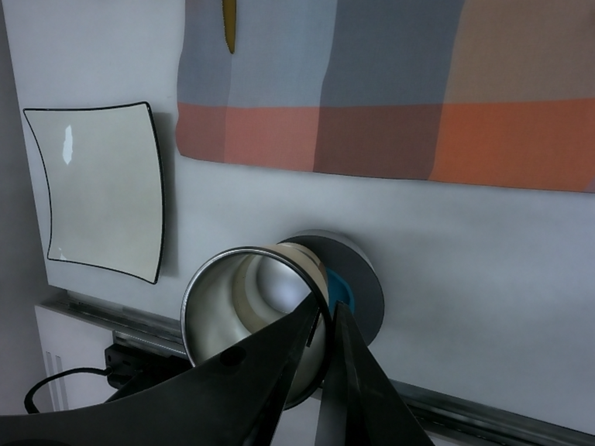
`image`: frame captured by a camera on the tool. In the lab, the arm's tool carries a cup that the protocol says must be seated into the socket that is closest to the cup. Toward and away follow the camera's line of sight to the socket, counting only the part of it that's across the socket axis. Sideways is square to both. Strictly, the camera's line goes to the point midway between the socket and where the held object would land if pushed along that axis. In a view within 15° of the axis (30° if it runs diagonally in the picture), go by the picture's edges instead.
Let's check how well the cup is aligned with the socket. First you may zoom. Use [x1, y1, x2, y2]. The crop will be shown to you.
[150, 176, 420, 446]
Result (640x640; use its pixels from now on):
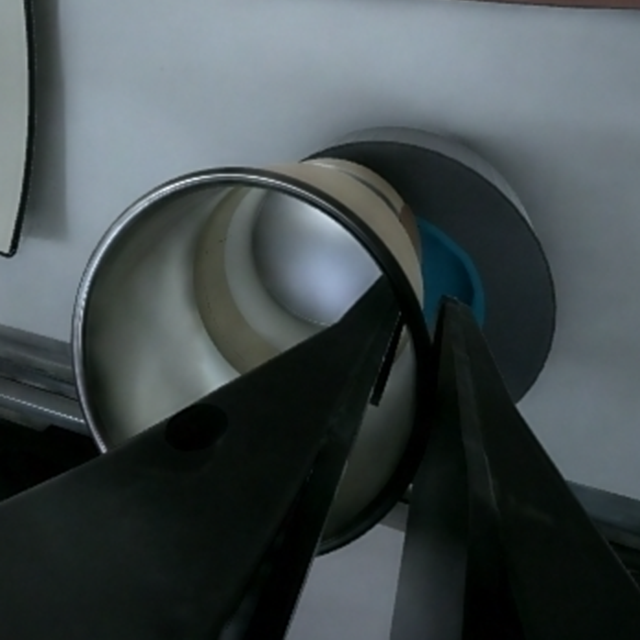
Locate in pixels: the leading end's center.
[331, 243]
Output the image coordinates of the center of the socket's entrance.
[382, 297]
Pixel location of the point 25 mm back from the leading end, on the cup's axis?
[313, 266]
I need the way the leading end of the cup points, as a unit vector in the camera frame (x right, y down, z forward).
[0.20, 0.01, 0.98]
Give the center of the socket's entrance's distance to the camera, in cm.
18.3 cm
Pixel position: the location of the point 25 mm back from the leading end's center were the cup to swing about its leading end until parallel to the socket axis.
[310, 276]
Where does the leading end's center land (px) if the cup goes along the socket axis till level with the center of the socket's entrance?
[334, 237]
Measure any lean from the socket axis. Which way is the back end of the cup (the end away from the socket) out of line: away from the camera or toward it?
Toward it
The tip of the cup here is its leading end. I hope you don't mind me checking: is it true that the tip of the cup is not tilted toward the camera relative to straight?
Yes
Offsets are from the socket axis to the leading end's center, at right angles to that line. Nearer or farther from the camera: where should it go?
farther
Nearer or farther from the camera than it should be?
nearer
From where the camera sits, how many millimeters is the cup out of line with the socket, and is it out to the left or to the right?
26.7 mm, to the left
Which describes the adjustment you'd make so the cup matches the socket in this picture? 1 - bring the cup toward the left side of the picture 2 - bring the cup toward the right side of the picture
2
